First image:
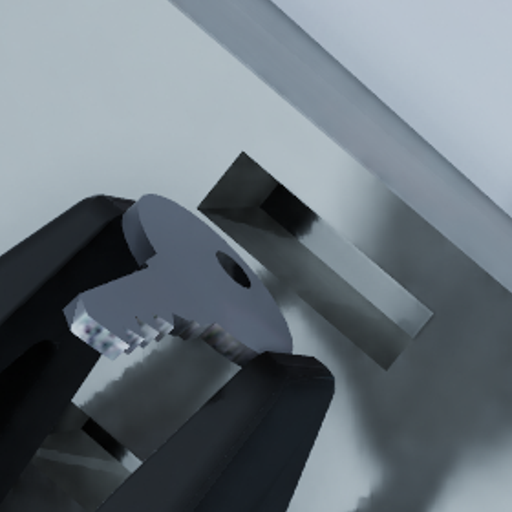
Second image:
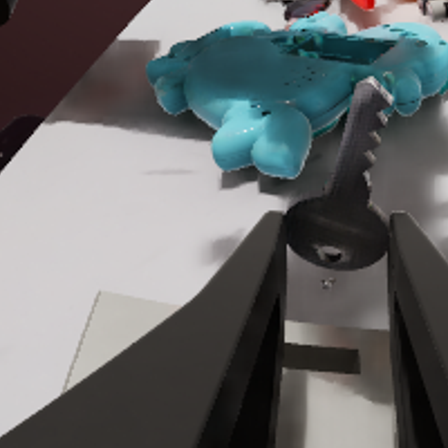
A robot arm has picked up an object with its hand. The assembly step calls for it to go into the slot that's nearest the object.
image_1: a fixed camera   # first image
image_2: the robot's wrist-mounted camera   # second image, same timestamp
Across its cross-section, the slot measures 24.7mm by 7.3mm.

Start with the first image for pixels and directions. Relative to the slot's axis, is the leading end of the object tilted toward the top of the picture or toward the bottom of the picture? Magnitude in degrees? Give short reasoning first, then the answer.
Leading end at (240, 272)
30 mm back along its center line: (131, 309)
If it were straight, that would be at (151, 278)
The difference has a component of 31.0 px toward the bottom of the picture
At about 11.87 px/mm, that's 31.0 / 11.87 = 2.6 mm
Its tail end leans asin(2.6 / 30) = 5° that way, so its leading end points toward the top of the picture
So: 5 degrees up
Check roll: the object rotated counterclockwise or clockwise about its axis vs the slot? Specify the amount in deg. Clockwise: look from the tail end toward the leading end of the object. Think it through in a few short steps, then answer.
Across its leading end, its midline runs from (202, 228) to (277, 315)
Matched to the slot, that would run from (196, 234) to (283, 309)
So it's rolled about 9° clockwise
So: 9 degrees clockwise
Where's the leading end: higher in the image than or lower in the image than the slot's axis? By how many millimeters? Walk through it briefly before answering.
Leading end at (240, 272), slot at (314, 260)
Gap along the axis ≈ 30.1 mm
Pushed straight in, it lands at (316, 266)
Its miss has a component of 5.6 px toward the bottom of the picture
Scale that way ≈ 10.3 px/mm
Offset = 5.6 / 10.3 = 0.5 mm
So: 0.5 mm lower
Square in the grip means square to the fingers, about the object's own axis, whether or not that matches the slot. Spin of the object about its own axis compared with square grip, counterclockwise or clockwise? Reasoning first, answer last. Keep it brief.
Across its leading end, its midline runs from (202, 228) to (277, 315)
Square in the fingers, that would run from (196, 234) to (283, 309)
So it's rolled about 9° clockwise
So: Clockwise
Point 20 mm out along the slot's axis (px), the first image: (264, 264)
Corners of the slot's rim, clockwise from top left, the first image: (242, 150), (433, 313), (386, 371), (196, 208)
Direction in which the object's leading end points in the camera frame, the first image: [0.25, -0.09, 0.96]
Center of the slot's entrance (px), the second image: (303, 357)
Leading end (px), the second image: (326, 264)
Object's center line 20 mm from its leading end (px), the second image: (346, 189)
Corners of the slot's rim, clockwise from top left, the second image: (248, 337), (359, 349), (360, 374), (245, 363)
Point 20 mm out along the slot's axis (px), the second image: (316, 298)
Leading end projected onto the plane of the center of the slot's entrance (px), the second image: (306, 358)
